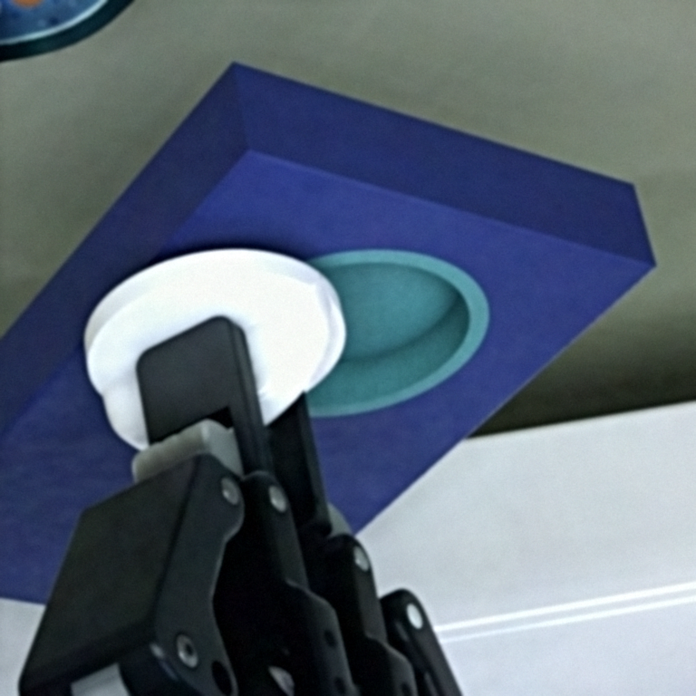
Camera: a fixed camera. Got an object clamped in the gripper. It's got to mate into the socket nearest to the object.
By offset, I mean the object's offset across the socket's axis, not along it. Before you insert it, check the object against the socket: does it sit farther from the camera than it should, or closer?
Closer
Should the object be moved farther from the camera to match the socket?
Yes
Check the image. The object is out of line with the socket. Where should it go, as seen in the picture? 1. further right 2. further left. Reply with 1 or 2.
1
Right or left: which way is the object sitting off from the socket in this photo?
left
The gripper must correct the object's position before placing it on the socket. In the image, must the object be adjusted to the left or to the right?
To the right
